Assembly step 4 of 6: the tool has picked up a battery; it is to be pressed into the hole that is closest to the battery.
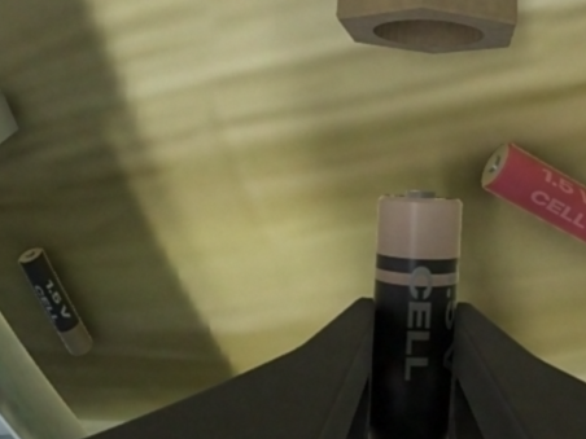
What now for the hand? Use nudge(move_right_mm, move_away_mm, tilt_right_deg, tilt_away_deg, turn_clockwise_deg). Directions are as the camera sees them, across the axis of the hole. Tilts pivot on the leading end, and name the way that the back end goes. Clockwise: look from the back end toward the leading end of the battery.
nudge(0.0, -0.2, 0, 0, 0)
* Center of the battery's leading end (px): (420, 191)
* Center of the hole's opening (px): (428, 34)
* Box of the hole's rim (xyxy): [372, 19, 484, 46]
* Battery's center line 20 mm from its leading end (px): (414, 305)
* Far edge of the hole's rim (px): (428, 46)
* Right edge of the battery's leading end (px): (461, 193)
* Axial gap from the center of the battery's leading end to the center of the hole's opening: 27.6 mm
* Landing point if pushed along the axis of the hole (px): (428, 34)
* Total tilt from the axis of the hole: 0°
